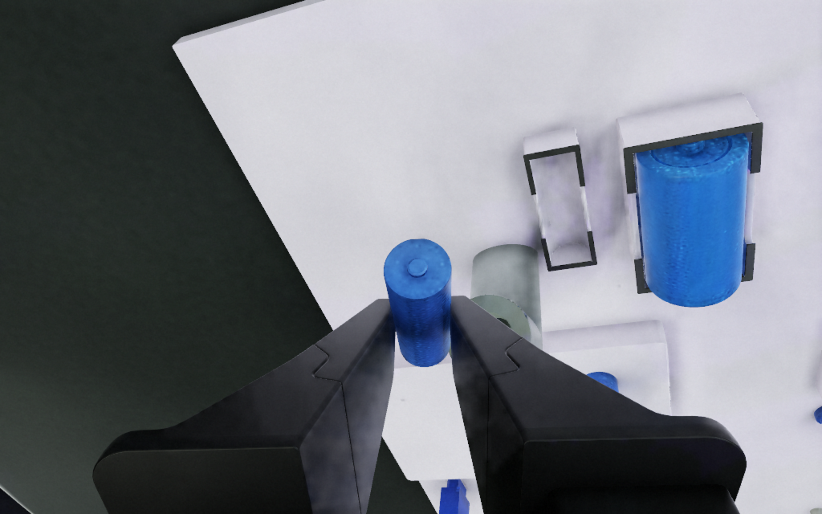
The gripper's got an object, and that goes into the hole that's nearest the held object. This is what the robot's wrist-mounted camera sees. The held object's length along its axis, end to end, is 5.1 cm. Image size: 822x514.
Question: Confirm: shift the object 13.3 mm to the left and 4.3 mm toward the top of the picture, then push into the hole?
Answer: Not yet. That move goes the wrong way. Swing the object's tail end 15 deg to the left and 12 deg toward the bottom of the picture, pivoting on its leading end. Shift the object 13.3 mm to the right and 4.3 mm toward the top of the picture. Then guide it straight in.
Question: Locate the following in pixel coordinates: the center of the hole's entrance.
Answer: (487, 336)
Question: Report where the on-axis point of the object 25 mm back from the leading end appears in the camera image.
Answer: (420, 311)
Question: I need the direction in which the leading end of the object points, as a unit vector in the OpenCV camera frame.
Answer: [0.06, 0.45, 0.89]
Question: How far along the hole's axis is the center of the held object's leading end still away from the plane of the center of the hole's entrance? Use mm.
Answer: Unclear when looking along the axis: about 14 to 34 mm. A side view would help.
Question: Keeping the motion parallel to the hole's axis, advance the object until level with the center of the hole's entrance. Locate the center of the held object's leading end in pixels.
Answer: (447, 351)
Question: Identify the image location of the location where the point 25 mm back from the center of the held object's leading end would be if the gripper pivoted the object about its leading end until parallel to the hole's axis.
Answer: (394, 332)
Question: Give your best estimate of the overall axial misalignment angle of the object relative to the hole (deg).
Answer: 19
